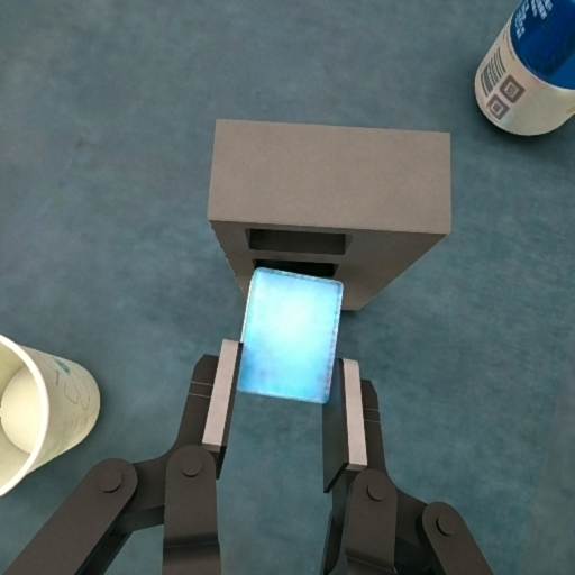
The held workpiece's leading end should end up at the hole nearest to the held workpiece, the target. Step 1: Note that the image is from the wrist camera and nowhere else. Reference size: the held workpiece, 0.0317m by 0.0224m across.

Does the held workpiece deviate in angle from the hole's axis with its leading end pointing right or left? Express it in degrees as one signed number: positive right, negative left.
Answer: 5

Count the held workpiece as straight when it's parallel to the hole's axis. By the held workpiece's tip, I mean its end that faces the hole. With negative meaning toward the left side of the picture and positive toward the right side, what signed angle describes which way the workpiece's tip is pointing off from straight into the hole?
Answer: +5°

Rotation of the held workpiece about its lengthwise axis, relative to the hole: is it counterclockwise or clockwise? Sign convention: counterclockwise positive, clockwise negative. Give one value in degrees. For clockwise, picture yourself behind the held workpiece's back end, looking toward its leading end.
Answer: -8

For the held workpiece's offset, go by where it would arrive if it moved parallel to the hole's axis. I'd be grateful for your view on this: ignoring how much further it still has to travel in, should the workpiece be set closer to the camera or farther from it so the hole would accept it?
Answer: farther

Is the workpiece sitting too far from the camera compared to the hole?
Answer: No

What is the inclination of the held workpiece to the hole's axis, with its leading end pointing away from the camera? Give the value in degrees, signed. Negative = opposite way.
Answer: 0

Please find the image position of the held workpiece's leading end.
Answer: (295, 279)

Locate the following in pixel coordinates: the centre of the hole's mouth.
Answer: (294, 268)

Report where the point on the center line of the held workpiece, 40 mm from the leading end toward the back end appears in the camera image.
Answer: (279, 388)

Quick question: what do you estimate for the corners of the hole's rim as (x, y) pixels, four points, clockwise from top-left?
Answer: (251, 258), (339, 263), (332, 277), (255, 272)

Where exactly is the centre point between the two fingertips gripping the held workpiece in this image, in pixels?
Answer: (284, 380)

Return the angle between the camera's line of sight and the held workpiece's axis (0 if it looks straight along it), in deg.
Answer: 78 degrees

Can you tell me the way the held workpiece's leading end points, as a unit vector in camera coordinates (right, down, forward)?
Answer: [0.15, -0.97, 0.19]

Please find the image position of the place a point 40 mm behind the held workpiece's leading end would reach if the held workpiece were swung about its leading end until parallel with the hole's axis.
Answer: (289, 389)

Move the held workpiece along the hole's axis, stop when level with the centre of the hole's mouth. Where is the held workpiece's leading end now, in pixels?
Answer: (296, 263)
